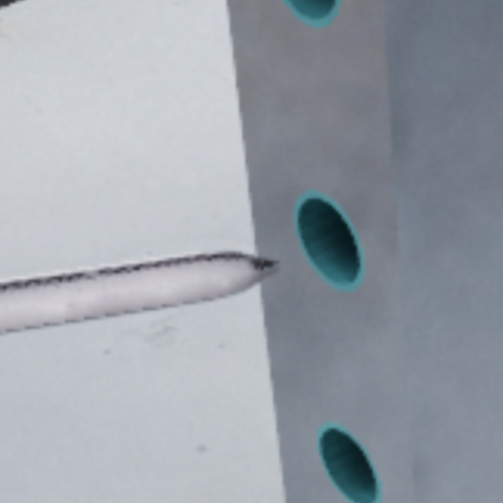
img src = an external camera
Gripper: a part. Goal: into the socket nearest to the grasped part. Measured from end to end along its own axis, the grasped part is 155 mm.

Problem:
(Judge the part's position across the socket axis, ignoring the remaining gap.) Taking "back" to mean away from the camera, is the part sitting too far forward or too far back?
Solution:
too far forward
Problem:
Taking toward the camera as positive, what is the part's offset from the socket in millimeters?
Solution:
2.3 mm
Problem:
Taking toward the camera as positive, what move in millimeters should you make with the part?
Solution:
-2.3 mm
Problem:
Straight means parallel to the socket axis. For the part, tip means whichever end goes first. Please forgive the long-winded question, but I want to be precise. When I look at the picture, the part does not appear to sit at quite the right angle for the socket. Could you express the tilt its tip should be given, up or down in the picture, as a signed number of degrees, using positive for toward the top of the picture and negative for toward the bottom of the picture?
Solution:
+14°
